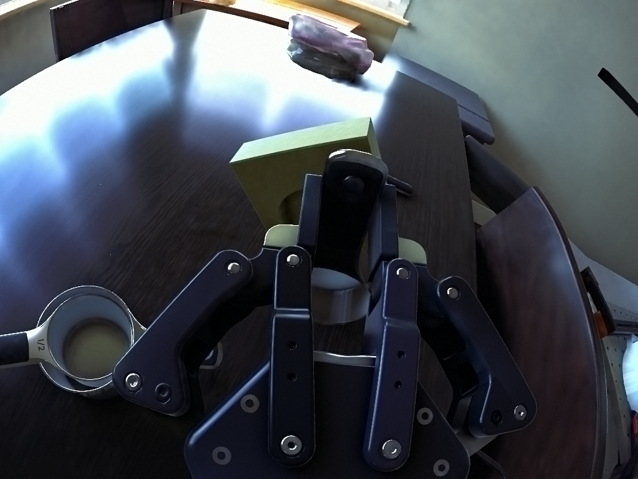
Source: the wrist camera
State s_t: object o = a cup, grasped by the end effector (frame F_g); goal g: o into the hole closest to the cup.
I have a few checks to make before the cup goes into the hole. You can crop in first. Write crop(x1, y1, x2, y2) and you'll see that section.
crop(250, 110, 450, 310)
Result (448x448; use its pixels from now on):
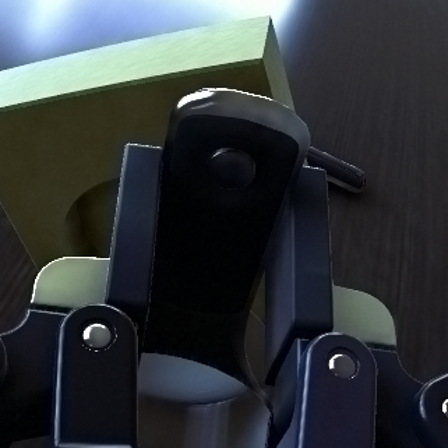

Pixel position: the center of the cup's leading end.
(175,344)

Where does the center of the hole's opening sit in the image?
(157,254)

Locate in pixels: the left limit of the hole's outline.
(62,229)

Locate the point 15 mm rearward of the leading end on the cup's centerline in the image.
(167,386)

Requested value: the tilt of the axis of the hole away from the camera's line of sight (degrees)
45

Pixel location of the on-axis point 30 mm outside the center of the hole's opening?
(136,324)

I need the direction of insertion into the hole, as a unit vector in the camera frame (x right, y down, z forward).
[0.21, -0.71, 0.67]

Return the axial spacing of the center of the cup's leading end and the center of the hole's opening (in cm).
3.4

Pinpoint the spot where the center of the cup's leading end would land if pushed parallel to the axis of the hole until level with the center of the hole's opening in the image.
(195,263)

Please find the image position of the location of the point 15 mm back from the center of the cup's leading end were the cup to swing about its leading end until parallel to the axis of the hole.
(165,385)

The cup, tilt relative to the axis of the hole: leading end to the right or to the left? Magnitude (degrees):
2° left

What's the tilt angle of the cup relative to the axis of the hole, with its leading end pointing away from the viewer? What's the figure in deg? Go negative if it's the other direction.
0

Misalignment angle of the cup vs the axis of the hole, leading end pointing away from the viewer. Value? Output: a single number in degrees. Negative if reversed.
0

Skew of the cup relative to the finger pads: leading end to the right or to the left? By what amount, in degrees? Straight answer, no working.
6° right
